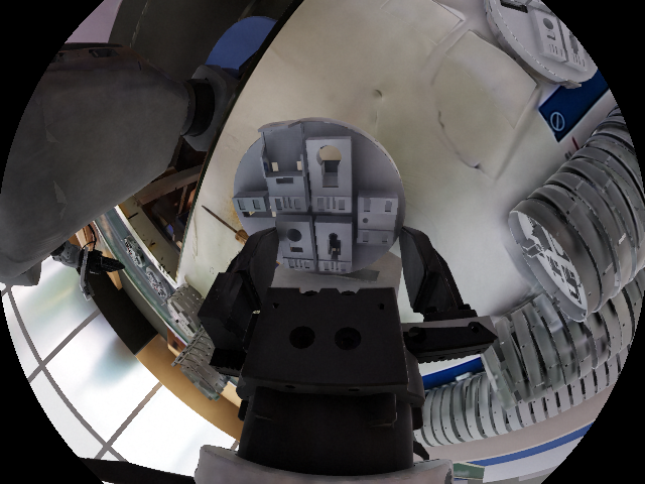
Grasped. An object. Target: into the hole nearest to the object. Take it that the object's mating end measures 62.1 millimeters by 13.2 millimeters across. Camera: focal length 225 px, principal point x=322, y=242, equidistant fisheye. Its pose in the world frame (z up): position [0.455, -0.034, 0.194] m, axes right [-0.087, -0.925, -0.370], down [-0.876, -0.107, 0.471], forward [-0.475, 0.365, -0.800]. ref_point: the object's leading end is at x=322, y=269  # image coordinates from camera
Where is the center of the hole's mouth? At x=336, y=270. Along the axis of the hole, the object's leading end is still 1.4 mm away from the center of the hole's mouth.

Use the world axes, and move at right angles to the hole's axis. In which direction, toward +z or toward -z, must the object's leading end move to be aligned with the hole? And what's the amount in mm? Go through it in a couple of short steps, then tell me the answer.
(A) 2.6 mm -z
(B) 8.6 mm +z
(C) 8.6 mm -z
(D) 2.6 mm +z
Move to the right ≈ 10.2 mm, along [0.00, -0.92, -0.40]
Move away from the viewer ≈ -1.6 mm, along [0.00, 0.40, -0.92]
z: 10.2 × -0.4 + -1.6 × -0.92 = -2.6 mm
Answer: A
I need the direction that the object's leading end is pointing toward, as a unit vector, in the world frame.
[-0.99, 0.08, -0.15]
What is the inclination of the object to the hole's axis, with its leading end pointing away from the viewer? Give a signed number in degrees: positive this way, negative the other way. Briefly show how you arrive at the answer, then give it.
Leading end at x=322, y=269
50 mm back along its center line: x=316, y=211
If it were straight, that would be at x=315, y=205
The difference has a component of 4.5 px toward the viewer
At about 0.54 px/mm, that's 4.5 / 0.54 = 8.3 mm
Its back end leans asin(8.3 / 50) = 10° that way, so its leading end points away from the viewer
Answer: 10
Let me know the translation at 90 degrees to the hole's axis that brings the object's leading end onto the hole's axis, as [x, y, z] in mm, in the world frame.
[0.0, -10.0, -2.5]
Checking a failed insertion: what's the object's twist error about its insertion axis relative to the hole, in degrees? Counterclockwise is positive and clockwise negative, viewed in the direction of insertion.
11°
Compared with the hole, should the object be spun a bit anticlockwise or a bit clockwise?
clockwise
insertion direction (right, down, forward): [0.09, 0.88, 0.48]
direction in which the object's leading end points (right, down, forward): [0.07, 0.79, 0.62]
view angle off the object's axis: 45 deg
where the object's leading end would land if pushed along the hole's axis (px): x=322, y=270
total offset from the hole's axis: 10.3 mm
